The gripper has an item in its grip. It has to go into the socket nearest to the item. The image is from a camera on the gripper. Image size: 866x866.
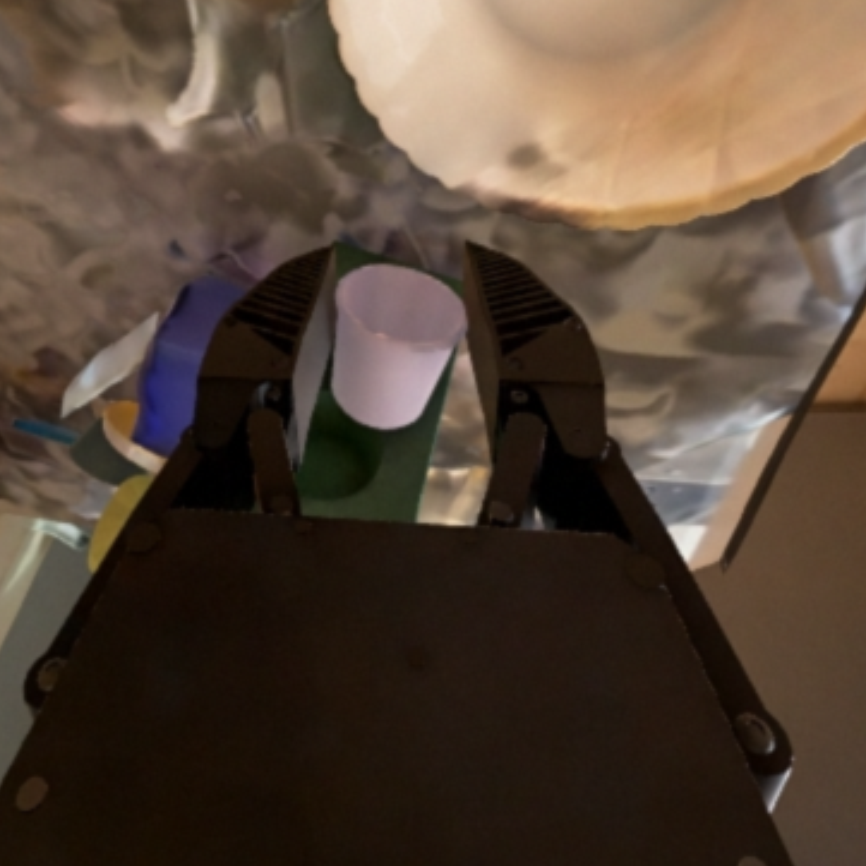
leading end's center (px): [376, 395]
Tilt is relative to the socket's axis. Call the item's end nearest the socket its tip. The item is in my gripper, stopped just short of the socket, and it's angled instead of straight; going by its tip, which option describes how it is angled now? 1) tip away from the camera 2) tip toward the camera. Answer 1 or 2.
2
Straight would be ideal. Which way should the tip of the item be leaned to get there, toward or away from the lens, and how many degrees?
Away from the lens, 10°
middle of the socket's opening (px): [322, 441]
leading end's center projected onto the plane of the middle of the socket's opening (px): [374, 403]
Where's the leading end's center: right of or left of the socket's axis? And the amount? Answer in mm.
13.3 mm right
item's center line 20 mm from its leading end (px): [390, 347]
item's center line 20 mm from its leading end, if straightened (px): [387, 355]
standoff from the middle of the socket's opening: 4.0 mm
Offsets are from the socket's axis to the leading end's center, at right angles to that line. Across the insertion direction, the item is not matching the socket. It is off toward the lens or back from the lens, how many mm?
Back from the lens, 18.5 mm.
